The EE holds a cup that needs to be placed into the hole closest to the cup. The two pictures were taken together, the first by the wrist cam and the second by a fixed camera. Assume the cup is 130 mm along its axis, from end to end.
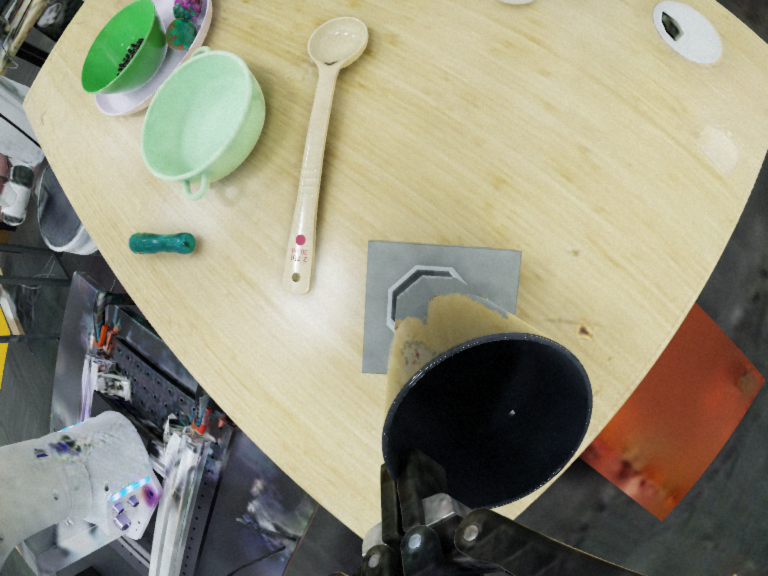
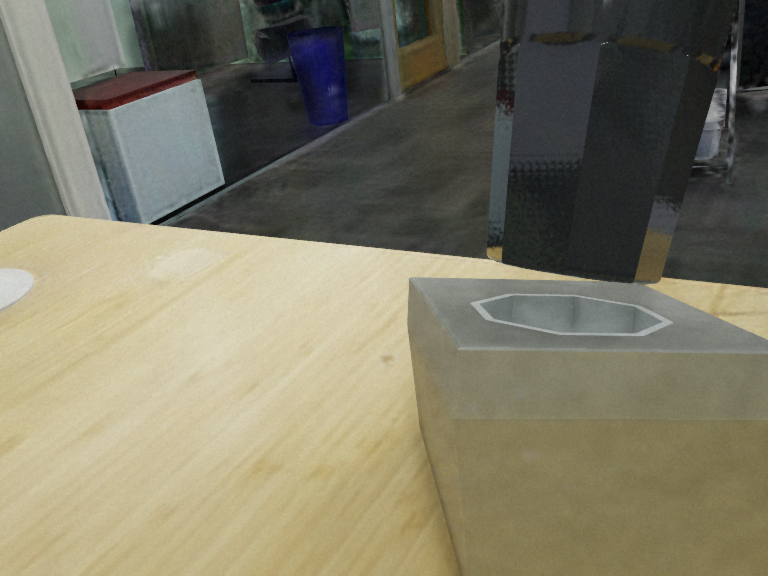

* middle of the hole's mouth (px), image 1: (431,309)
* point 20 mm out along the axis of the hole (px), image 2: (573,250)
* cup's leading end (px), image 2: (570,271)
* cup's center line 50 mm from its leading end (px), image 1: (450,344)
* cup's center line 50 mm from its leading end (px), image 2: (596,111)
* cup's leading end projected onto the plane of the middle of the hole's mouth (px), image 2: (566,312)
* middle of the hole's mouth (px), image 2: (568,312)
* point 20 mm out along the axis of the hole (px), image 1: (434,316)
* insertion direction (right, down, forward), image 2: [-0.04, 0.98, 0.19]
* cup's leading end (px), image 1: (434,313)
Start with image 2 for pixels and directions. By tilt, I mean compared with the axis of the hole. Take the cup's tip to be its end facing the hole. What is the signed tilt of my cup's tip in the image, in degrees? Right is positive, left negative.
-5°
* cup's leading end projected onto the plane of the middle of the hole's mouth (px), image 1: (431,309)
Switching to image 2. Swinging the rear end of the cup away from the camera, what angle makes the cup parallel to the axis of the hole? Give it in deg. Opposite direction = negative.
-5
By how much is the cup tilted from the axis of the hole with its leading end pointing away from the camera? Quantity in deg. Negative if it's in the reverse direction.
-5
